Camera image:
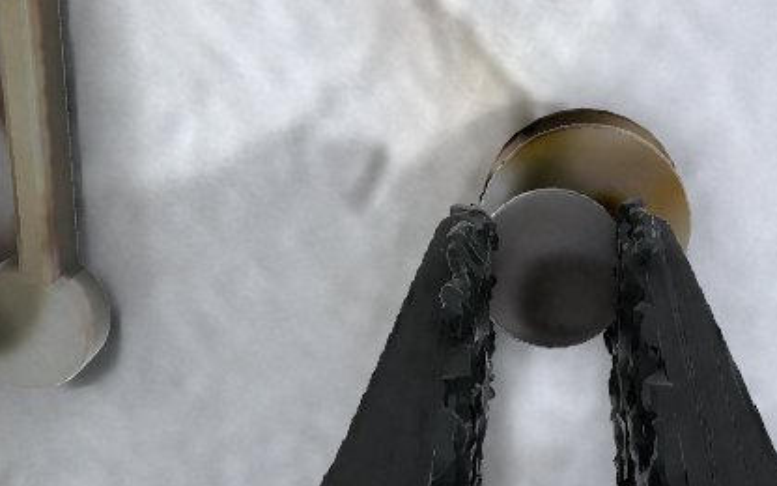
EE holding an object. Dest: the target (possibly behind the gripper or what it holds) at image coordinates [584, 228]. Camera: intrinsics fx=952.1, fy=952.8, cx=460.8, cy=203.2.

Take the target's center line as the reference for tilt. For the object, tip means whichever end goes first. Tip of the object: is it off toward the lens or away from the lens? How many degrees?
Away from the lens, 14.3°
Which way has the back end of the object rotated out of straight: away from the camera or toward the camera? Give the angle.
Toward the camera, 14.3°
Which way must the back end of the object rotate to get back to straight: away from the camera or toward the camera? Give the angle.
Away from the camera, 14.3°
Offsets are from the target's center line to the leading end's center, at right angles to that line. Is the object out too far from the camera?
Yes
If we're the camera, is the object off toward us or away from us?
away from us
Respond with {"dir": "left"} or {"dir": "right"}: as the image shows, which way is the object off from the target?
{"dir": "left"}
